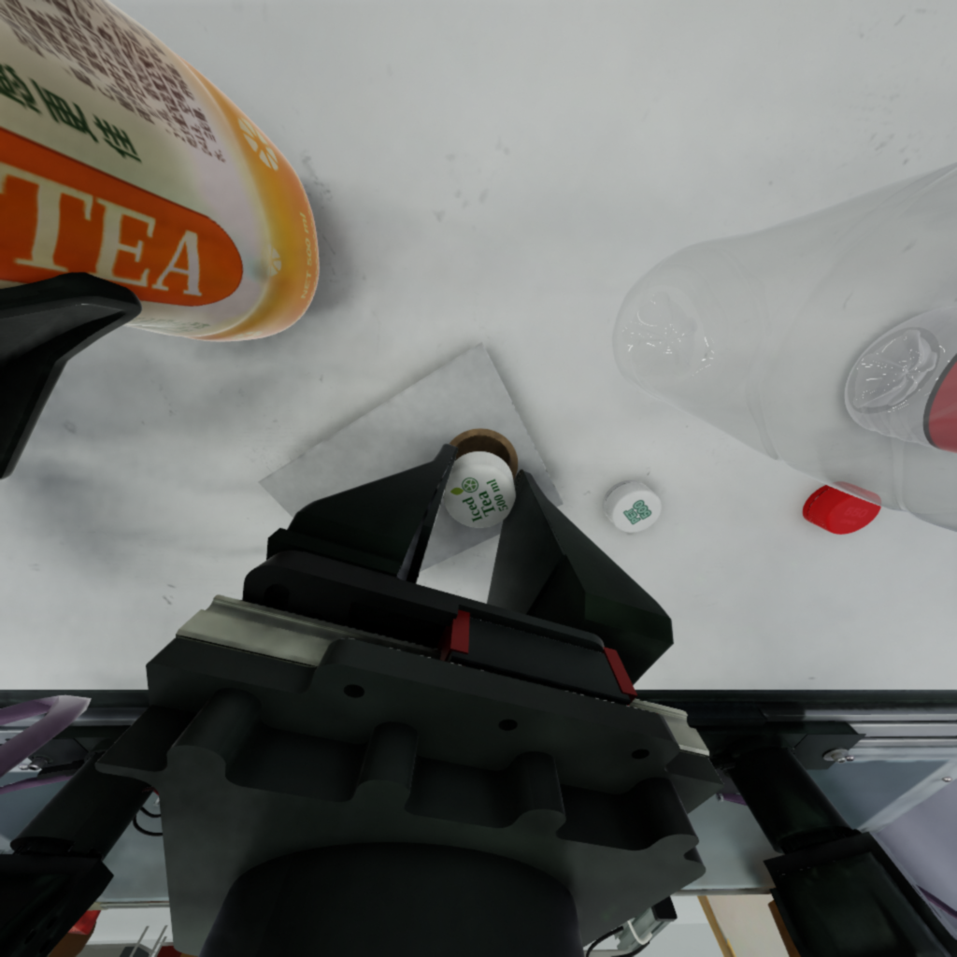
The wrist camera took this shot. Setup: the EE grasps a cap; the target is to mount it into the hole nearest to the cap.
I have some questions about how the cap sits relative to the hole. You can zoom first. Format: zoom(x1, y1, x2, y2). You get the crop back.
zoom(420, 410, 560, 550)
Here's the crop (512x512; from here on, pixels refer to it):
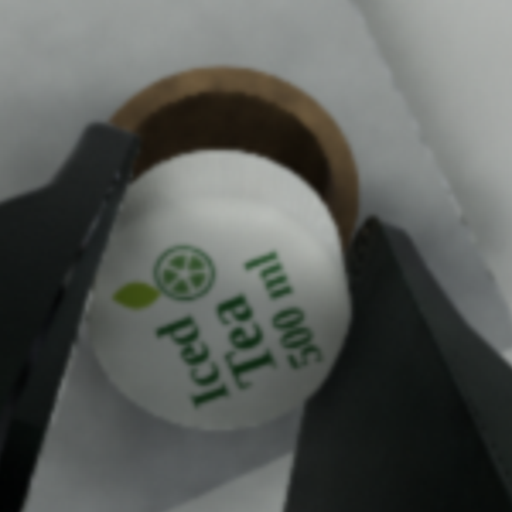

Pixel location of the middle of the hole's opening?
(221, 202)

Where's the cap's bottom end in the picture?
(219, 265)

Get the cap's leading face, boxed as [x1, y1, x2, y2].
[97, 150, 340, 371]

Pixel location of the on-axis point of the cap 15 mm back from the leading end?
(218, 321)

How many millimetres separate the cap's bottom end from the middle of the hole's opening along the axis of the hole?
16 mm

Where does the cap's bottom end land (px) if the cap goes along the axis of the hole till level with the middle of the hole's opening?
(216, 217)

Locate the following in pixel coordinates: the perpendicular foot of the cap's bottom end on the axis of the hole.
(224, 249)

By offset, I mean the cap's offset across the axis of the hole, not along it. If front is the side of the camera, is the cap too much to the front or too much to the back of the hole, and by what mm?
Too much to the back, 2 mm.

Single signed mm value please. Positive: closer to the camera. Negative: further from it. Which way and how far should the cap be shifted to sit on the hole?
2

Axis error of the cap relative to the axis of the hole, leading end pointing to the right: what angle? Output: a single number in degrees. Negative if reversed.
2

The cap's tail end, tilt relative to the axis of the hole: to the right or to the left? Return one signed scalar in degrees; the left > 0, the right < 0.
2
